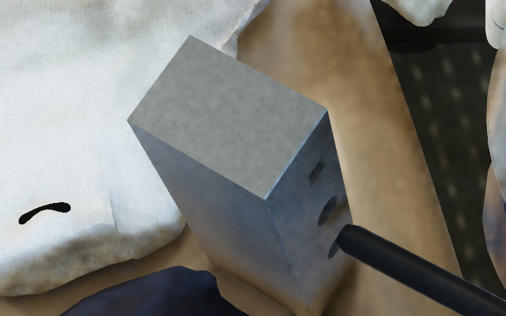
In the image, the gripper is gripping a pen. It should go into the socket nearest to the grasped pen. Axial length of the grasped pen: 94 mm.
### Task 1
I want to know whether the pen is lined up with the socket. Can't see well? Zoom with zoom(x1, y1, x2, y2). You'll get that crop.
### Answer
zoom(250, 146, 420, 316)
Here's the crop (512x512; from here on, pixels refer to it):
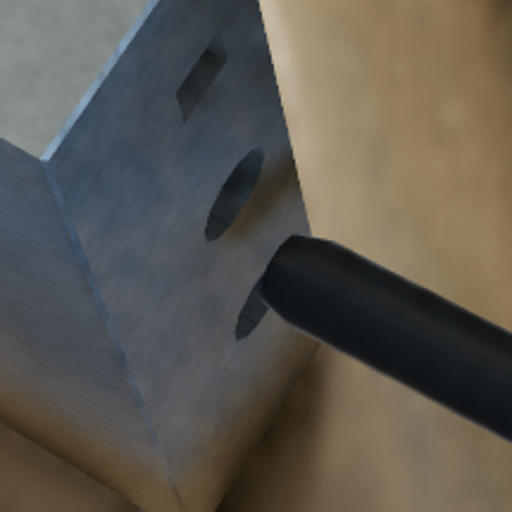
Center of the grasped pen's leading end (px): [282, 268]
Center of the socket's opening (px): [234, 195]
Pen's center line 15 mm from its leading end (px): [391, 325]
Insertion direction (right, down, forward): [-0.82, -0.46, 0.34]
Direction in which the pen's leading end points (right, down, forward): [-0.80, -0.40, 0.45]
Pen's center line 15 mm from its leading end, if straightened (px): [392, 332]
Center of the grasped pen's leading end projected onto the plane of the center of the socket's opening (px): [217, 231]

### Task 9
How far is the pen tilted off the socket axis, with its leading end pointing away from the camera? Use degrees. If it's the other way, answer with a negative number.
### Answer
+7.0

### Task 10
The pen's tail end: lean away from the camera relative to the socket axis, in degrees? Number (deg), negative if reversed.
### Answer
-7.0
